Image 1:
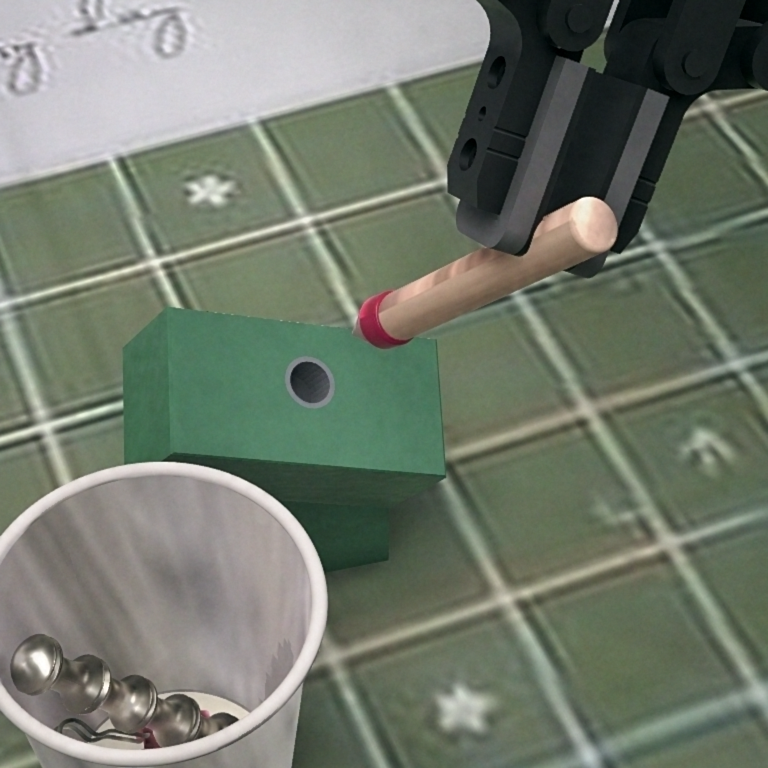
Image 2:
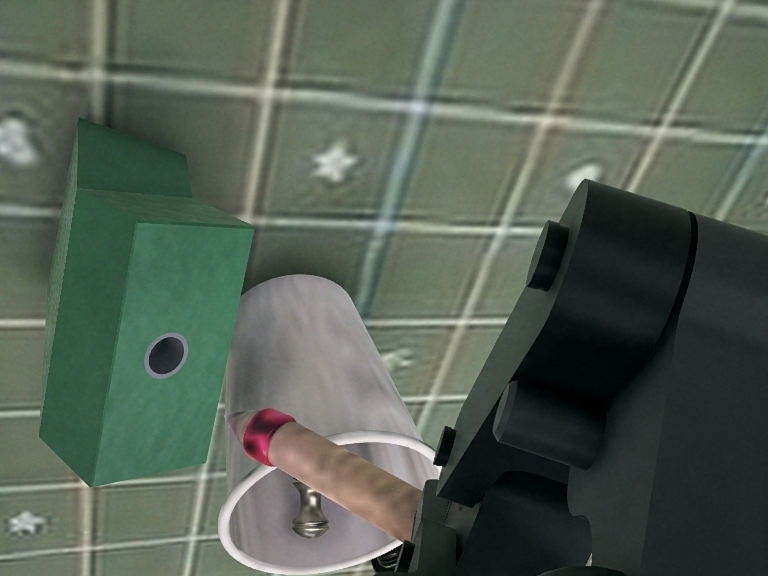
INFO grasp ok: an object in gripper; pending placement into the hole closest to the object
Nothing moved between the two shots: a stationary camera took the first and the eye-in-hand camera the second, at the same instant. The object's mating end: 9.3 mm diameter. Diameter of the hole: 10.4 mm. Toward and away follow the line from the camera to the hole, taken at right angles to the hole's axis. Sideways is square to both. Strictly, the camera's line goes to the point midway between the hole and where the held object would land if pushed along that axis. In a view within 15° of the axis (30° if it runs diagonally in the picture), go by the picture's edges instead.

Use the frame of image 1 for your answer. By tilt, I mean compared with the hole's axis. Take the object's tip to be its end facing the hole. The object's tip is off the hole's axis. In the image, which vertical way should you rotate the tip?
Down
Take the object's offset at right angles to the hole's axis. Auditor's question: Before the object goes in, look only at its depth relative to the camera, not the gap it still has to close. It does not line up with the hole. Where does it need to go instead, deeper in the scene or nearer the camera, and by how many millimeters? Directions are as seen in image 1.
Deeper in the scene, 1.4 mm
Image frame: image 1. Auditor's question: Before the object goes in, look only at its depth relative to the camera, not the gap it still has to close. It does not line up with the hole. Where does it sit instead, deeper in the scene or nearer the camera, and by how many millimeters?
Nearer the camera, 1.4 mm
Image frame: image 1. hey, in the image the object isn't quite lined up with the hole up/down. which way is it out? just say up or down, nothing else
up
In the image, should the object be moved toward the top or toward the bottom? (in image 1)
Bottom
